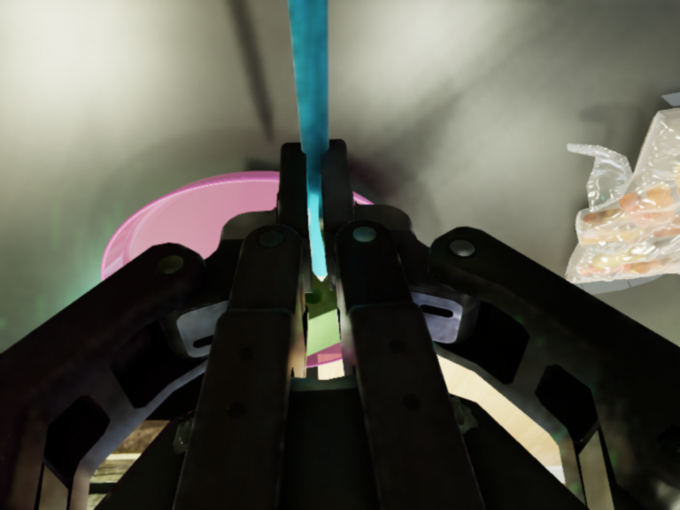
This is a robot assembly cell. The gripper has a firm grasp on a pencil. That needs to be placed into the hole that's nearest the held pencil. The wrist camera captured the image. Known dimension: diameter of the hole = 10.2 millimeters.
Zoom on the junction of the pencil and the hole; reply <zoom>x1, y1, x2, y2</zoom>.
<zoom>260, 200, 380, 320</zoom>
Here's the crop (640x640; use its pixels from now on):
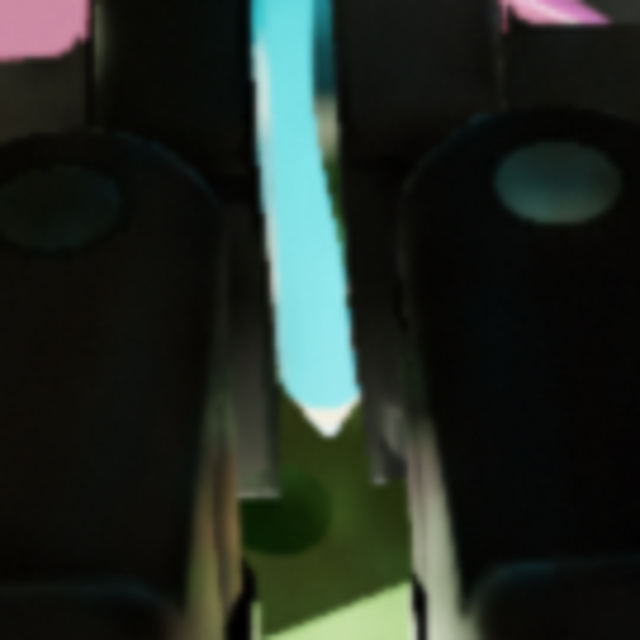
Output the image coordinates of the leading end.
(328, 430)
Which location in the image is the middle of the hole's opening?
(276, 508)
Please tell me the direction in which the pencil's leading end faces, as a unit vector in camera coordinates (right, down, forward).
[-0.02, 0.39, 0.92]
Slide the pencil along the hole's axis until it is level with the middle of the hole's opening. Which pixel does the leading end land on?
(306, 534)
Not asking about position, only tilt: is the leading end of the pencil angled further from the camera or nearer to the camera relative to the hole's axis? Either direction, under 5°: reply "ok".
Further
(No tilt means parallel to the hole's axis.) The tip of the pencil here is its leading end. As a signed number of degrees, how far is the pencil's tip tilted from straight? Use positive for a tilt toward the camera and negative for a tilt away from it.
-18°
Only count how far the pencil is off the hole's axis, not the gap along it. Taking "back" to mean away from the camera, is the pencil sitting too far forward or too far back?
too far forward
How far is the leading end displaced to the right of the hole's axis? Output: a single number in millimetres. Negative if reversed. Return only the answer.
+3
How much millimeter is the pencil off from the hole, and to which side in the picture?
3 mm to the right
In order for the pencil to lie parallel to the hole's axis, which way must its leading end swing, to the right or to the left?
Left
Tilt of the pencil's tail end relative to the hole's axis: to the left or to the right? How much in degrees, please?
Left, 5°
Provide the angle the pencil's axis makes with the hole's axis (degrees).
19°
